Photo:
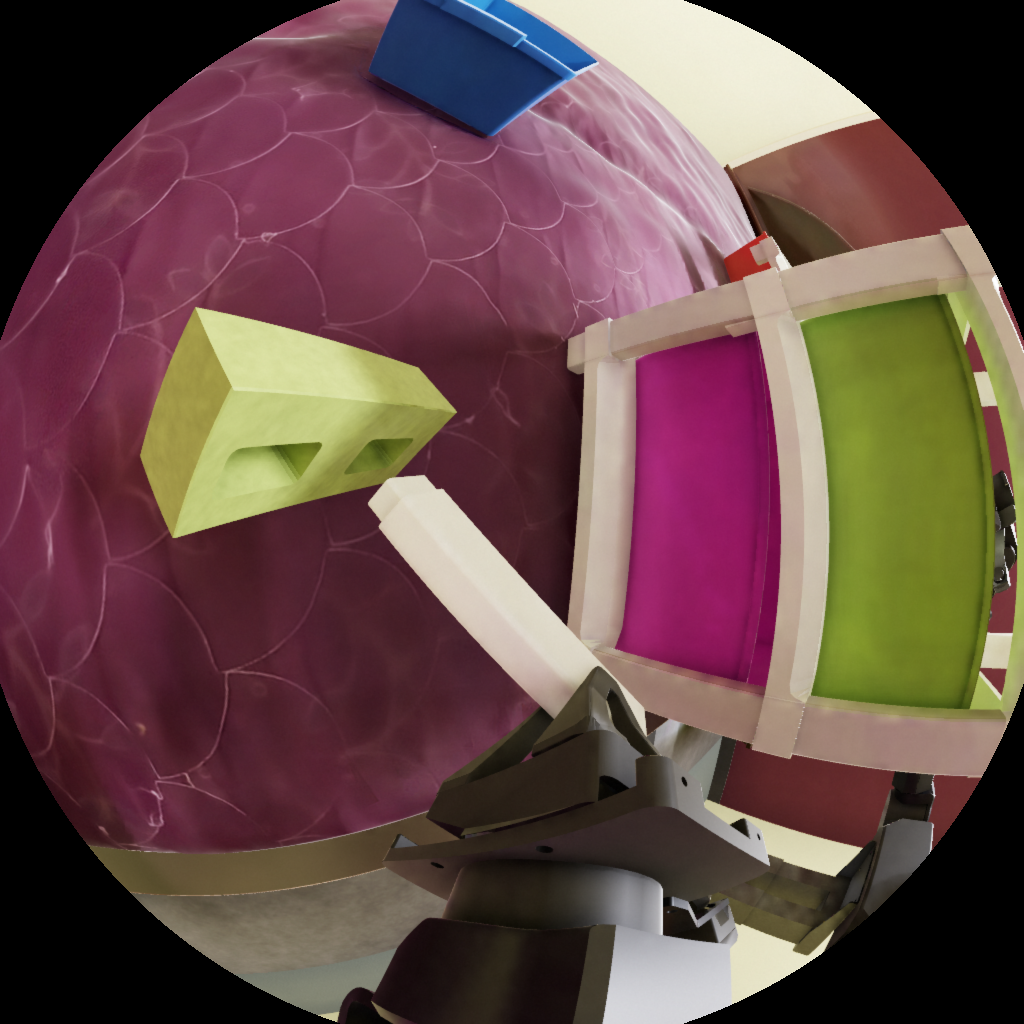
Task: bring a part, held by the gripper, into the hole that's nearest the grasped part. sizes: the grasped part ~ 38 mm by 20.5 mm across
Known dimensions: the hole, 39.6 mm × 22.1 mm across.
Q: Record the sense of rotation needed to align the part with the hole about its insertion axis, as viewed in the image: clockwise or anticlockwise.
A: anticlockwise
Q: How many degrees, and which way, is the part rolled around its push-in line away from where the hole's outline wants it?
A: 2° clockwise.
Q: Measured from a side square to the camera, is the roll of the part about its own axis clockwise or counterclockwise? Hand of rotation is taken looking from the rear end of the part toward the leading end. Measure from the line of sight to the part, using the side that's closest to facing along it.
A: Counterclockwise
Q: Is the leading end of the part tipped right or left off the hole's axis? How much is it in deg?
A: 1° left
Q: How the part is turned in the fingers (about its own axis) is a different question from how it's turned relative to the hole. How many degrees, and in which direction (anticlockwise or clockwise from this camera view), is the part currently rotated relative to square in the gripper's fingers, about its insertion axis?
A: 3°, clockwise
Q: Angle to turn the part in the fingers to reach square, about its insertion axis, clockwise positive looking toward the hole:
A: -3°
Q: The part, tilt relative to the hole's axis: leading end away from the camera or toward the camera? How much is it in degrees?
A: 4° away
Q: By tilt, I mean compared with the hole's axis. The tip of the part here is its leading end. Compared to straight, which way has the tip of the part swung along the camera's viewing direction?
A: Away from the camera
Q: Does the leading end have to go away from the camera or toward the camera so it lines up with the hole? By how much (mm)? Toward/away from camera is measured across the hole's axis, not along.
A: 0.4 mm away
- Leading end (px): (397, 488)
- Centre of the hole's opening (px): (380, 455)
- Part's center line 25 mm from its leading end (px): (432, 530)
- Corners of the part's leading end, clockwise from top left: (388, 478), (426, 475), (405, 497), (366, 505)
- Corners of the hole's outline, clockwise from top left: (370, 439), (415, 438), (389, 467), (341, 475)
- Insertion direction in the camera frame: [-0.65, -0.76, 0.01]
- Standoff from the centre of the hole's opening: 18.0 mm
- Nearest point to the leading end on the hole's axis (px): (403, 484)
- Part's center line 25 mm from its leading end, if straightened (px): (432, 531)
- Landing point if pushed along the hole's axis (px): (374, 459)
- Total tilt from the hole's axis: 4°
